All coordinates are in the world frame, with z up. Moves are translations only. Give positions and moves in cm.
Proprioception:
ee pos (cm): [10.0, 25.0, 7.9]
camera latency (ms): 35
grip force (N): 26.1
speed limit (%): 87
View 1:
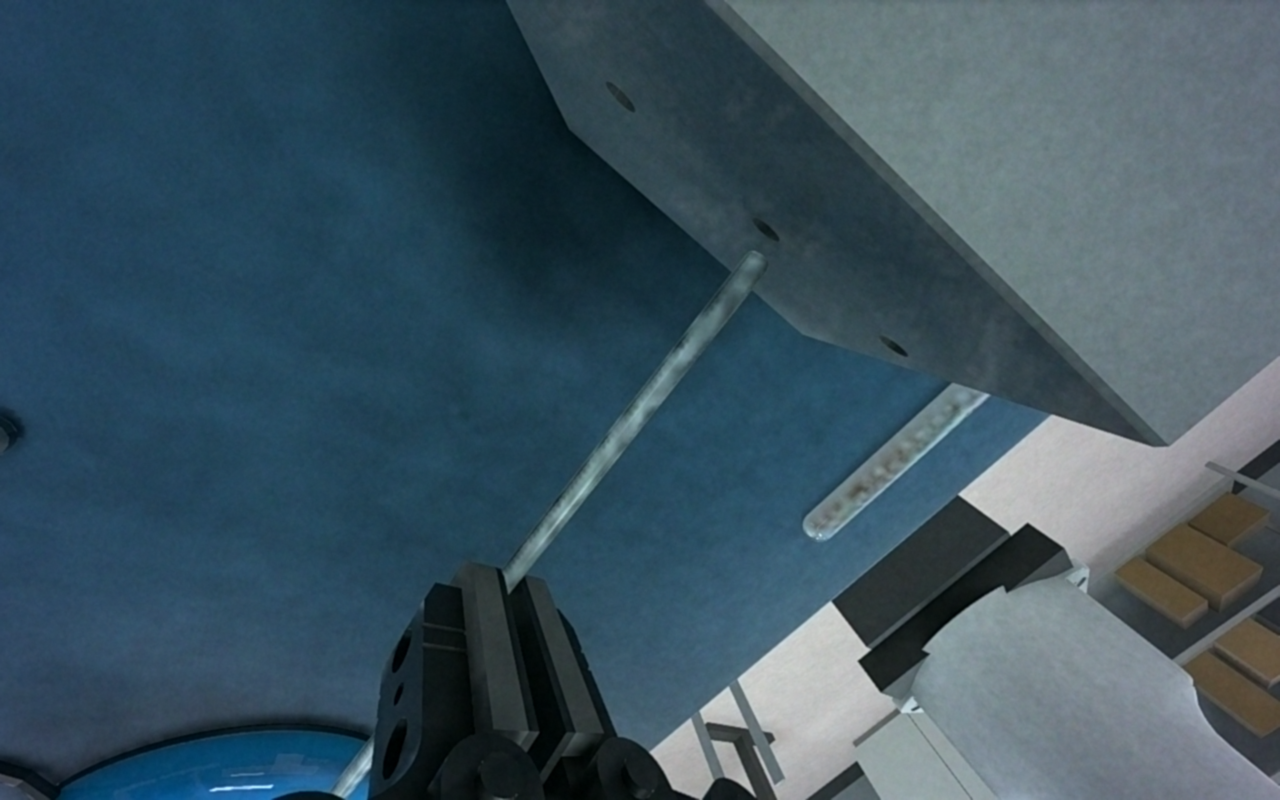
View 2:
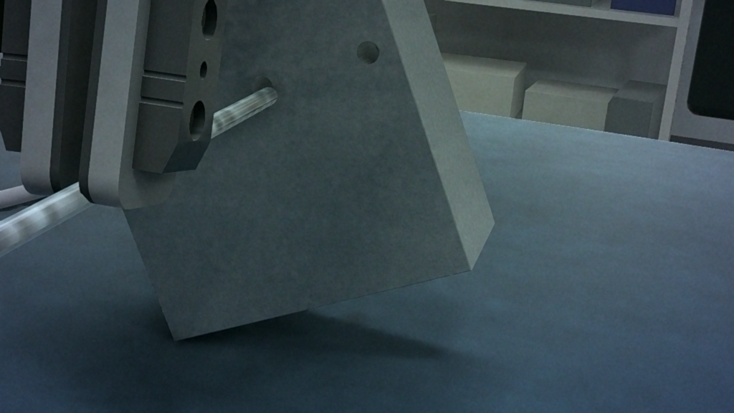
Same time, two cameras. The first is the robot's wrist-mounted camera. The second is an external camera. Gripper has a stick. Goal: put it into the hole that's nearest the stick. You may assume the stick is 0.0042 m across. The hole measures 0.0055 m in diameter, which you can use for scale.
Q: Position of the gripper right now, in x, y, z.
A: [10.0, 25.0, 7.9]
